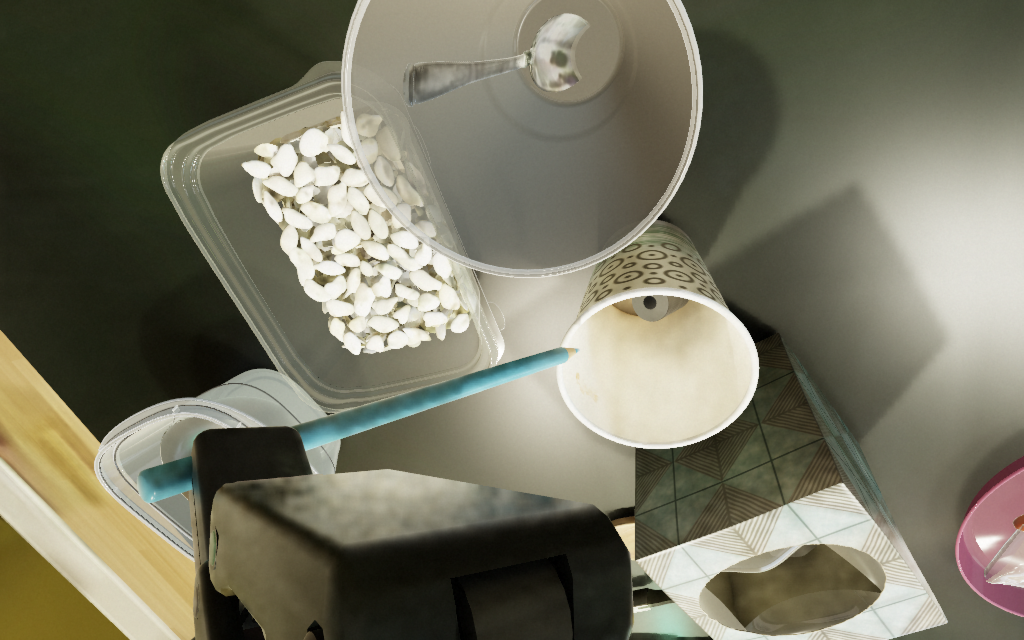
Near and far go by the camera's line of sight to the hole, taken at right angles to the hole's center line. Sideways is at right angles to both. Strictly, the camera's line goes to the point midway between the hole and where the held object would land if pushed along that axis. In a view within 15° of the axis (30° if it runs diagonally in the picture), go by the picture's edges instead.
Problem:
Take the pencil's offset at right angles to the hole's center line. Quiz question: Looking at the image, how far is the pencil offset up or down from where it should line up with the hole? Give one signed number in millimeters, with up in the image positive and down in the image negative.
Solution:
-5 mm
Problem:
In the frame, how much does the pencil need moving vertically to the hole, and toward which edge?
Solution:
5 mm, toward the top edge
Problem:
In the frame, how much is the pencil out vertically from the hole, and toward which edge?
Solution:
5 mm, toward the bottom edge
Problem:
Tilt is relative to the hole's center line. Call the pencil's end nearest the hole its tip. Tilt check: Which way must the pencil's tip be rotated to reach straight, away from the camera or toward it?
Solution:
The tip must be rotated 4° toward the camera.
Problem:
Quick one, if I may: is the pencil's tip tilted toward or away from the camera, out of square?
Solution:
Away
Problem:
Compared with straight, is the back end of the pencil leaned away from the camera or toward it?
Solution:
Toward the camera
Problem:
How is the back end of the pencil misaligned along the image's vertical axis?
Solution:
Tilted up
